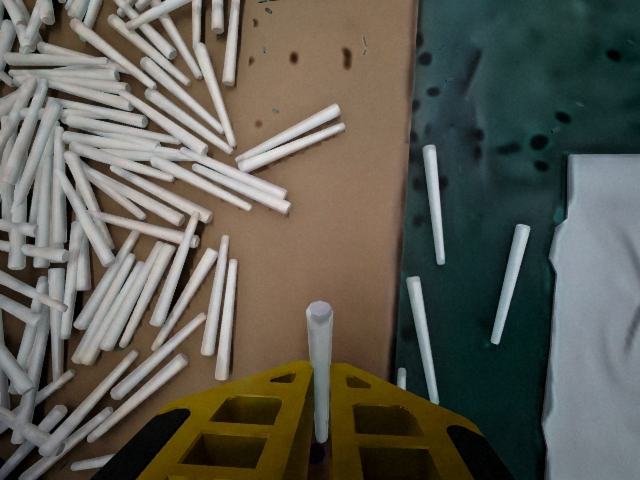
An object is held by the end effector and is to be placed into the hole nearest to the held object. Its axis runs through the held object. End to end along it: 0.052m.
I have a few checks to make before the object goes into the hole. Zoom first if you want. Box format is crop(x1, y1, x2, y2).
crop(250, 320, 410, 480)
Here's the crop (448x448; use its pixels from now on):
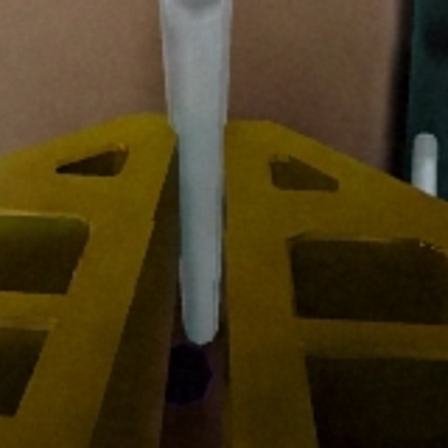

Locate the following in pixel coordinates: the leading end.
[200, 332]

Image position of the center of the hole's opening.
[181, 374]

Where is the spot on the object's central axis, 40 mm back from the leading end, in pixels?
[197, 69]

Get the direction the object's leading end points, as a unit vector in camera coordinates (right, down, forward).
[0.01, 0.84, 0.54]

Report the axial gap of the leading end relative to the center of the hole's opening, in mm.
1.0 mm

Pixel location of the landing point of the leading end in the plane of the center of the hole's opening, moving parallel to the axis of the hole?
[200, 338]

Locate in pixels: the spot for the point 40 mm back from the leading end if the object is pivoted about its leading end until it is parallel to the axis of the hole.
[194, 38]

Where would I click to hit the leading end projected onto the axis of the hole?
[180, 368]

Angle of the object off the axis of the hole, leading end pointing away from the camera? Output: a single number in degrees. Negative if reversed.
5.2

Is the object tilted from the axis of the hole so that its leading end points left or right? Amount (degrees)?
left, 0.2°

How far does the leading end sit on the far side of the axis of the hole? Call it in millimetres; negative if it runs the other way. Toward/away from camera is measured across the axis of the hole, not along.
3.8

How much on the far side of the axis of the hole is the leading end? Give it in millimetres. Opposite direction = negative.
3.8

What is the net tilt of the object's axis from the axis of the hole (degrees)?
5.2°
